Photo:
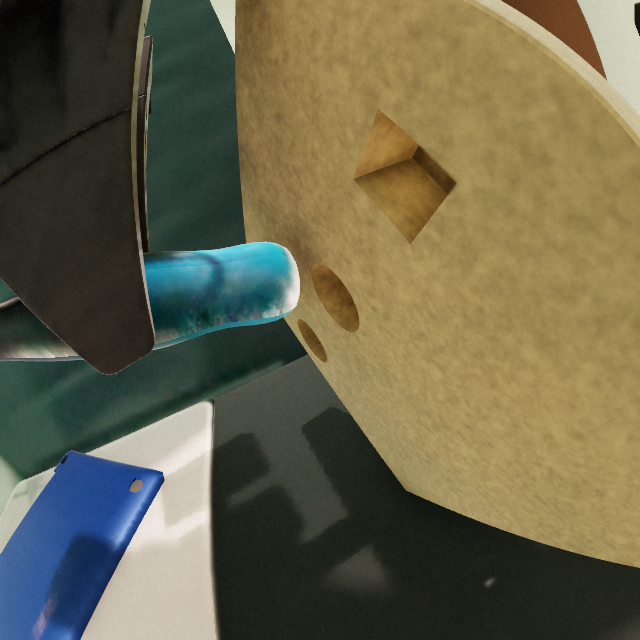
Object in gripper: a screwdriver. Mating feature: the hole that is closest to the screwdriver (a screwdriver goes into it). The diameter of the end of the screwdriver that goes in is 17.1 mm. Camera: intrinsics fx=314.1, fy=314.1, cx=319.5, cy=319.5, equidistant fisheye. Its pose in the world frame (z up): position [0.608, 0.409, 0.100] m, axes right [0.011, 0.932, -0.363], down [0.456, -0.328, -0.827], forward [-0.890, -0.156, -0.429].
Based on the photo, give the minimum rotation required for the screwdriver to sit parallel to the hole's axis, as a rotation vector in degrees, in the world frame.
[19, 10, -1]
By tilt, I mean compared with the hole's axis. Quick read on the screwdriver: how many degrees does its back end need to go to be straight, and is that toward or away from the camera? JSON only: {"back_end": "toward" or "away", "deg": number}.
{"back_end": "away", "deg": 9}
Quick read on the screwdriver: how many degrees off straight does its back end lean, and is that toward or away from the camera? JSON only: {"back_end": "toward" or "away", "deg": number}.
{"back_end": "toward", "deg": 9}
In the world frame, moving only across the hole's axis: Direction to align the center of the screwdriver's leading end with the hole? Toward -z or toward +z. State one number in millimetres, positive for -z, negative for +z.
8
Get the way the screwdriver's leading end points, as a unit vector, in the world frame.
[-0.46, 0.81, -0.36]
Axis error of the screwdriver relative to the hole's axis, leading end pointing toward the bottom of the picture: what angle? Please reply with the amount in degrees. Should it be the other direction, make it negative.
20
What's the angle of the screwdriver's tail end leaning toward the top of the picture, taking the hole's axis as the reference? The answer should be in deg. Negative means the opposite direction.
20
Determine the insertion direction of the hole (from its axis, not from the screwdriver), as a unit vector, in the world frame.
[-0.49, 0.87, 0.00]
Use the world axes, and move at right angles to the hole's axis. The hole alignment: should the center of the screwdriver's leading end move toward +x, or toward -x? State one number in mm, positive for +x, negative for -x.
3
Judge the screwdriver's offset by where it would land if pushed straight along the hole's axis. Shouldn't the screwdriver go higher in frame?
No
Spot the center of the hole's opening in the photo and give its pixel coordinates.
(334, 298)
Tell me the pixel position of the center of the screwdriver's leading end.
(290, 278)
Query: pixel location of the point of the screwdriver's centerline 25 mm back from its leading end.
(174, 296)
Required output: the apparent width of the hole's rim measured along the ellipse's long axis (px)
79
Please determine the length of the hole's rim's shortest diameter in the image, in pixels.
29
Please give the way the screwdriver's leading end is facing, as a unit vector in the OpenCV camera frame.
[0.88, -0.18, 0.44]
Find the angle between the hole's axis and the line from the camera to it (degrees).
68
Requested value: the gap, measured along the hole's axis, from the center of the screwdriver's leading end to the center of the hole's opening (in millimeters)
6
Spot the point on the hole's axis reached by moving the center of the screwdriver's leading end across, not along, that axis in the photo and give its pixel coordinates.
(310, 313)
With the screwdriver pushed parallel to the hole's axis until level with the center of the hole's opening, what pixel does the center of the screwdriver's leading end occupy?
(314, 265)
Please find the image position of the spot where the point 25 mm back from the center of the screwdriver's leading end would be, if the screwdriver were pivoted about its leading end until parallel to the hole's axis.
(189, 337)
